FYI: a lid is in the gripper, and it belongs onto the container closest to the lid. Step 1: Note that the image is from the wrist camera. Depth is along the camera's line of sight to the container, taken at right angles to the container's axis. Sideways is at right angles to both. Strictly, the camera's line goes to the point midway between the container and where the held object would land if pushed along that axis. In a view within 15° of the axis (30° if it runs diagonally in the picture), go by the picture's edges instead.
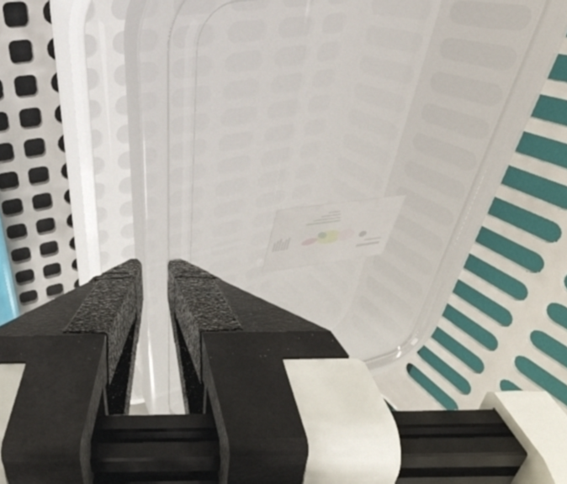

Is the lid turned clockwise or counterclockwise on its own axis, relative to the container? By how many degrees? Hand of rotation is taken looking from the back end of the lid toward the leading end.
2° counterclockwise
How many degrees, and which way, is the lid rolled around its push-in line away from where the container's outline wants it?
2° counterclockwise.
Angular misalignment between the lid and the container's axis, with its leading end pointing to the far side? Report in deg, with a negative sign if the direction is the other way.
3
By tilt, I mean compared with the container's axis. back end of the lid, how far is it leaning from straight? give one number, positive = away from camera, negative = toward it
-3°
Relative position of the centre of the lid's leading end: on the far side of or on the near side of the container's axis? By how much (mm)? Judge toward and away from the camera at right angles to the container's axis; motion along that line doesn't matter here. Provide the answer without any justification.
10.0 mm to the far side
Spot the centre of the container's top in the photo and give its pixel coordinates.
[256, 211]
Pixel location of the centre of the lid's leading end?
[319, 219]
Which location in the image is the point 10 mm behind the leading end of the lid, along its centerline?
[335, 233]
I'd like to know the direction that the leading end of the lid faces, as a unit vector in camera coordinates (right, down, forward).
[-0.32, -0.55, 0.77]
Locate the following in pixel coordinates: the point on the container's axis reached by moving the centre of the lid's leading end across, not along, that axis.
[284, 235]
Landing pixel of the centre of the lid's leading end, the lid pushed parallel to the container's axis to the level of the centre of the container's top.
[289, 197]
